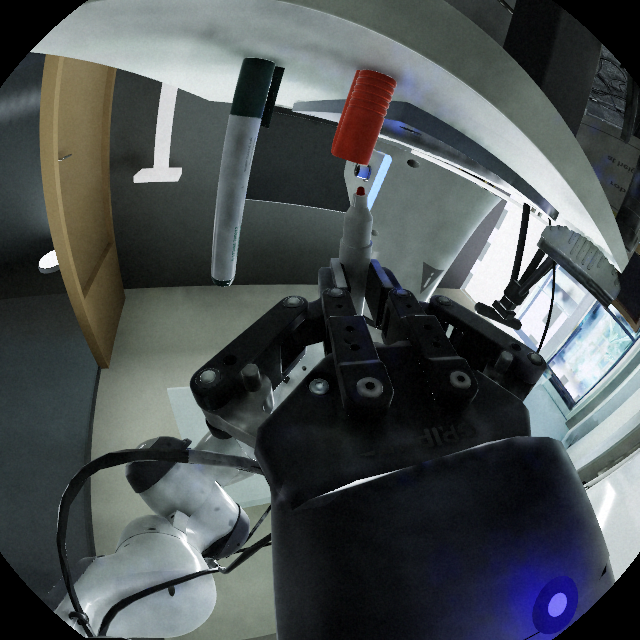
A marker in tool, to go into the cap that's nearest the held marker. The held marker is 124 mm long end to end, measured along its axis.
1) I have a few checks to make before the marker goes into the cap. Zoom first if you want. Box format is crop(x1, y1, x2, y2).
crop(320, 150, 420, 250)
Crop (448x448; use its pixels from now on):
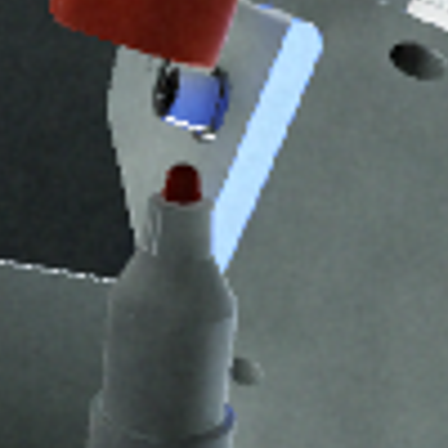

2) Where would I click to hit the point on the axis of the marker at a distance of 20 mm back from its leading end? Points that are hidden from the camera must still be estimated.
[170, 331]

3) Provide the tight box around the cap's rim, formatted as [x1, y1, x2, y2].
[64, 20, 205, 64]

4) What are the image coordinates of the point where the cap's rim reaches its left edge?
[64, 21]

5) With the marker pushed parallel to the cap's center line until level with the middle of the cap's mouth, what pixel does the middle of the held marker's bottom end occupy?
[218, 64]

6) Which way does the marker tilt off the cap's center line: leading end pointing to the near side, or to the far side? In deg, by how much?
5° to the near side

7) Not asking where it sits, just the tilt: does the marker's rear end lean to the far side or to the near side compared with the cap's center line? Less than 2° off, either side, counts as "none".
Far side

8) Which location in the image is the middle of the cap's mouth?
[135, 41]

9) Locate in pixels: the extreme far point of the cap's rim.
[139, 36]

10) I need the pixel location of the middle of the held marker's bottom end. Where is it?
[184, 164]

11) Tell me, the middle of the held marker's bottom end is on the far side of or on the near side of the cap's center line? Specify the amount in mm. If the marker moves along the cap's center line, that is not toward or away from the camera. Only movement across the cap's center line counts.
Unclear from this view: probably between 13.0 mm to the near side and 8.0 mm to the far side. A closer look or another angle would help.

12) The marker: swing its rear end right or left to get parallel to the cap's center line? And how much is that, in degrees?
13° left

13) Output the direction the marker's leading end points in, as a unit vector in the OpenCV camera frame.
[0.01, -0.72, -0.69]

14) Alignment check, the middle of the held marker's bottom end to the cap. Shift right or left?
Left
